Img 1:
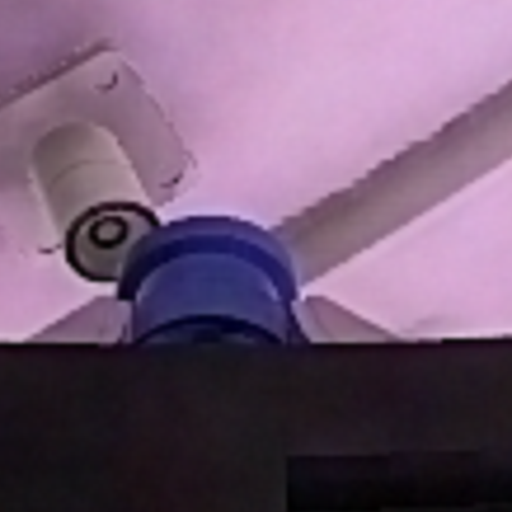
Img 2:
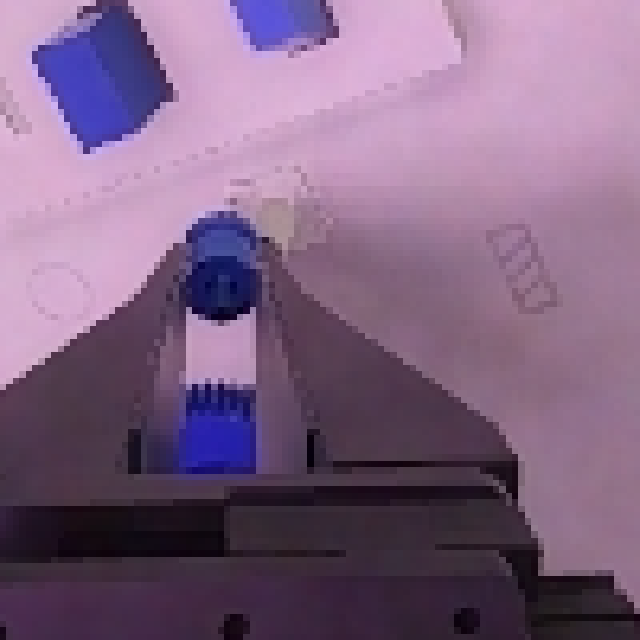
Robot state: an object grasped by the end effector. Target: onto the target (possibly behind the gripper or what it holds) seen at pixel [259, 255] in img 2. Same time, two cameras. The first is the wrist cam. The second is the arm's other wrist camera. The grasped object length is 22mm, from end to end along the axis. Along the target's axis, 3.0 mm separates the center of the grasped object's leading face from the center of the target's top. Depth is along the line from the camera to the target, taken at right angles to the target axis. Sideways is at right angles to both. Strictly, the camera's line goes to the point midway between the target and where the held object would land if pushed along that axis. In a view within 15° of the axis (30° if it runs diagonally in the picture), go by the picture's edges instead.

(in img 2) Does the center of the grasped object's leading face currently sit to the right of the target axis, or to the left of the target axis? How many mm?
Left, 8 mm
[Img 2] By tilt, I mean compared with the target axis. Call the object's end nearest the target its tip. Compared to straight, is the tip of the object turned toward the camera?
No
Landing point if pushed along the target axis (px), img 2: [225, 236]
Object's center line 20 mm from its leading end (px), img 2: [221, 308]
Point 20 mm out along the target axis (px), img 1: [179, 374]
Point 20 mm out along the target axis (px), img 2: [233, 318]
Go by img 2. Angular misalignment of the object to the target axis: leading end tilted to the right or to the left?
Left
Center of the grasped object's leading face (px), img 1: [207, 283]
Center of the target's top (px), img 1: [115, 245]
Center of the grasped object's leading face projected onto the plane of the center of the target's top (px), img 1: [197, 265]
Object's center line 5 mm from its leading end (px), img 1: [207, 315]
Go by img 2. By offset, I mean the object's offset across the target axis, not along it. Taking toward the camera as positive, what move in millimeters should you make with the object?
-1 mm
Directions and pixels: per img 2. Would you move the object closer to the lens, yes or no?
No
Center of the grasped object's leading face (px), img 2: [221, 244]
